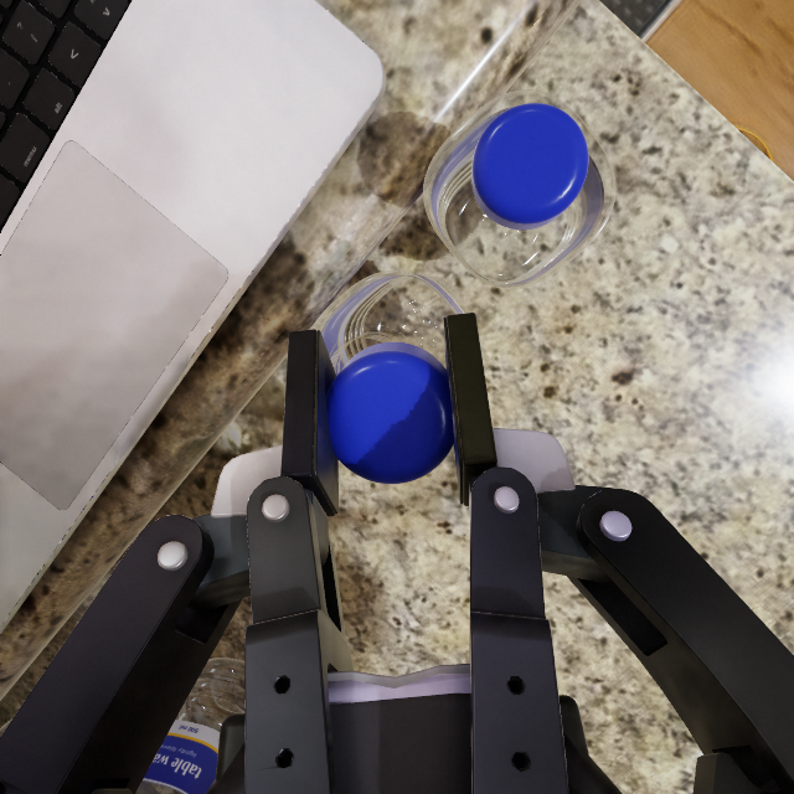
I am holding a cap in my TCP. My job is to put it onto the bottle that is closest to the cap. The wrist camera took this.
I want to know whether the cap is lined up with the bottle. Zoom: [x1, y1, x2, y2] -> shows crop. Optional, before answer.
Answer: [280, 290, 540, 550]
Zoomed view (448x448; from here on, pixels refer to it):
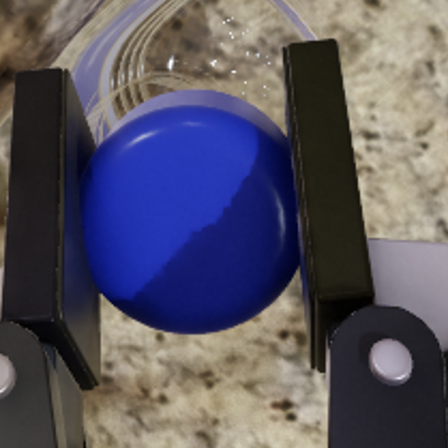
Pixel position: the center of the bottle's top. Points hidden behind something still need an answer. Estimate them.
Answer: [147, 154]
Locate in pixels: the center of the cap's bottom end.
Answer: [196, 196]
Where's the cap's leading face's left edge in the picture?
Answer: [89, 195]
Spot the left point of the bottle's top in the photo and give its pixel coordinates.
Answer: [76, 153]
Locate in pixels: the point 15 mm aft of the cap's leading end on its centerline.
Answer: [190, 220]
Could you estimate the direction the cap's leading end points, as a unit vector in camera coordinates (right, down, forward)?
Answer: [0.05, -0.20, 0.98]
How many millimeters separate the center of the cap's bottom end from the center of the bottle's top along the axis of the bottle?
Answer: Can't tell exactly from nearly end-on: roughly 25 to 44 mm. A side view would help.
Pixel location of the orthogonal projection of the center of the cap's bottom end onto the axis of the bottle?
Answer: [105, 189]
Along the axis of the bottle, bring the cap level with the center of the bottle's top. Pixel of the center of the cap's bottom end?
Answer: [222, 159]
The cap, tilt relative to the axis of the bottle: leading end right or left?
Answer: left
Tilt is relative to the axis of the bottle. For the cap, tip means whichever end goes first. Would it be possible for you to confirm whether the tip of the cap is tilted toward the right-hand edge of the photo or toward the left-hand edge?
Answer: It is tilted toward the left-hand edge.
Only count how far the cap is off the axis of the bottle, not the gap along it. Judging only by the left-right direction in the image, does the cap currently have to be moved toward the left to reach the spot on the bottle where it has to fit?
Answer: Yes
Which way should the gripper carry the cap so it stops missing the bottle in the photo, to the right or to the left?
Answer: It should carry it to the left.
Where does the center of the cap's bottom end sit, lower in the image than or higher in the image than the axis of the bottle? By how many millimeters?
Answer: 1 mm lower
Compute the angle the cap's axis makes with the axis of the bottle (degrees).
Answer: 6
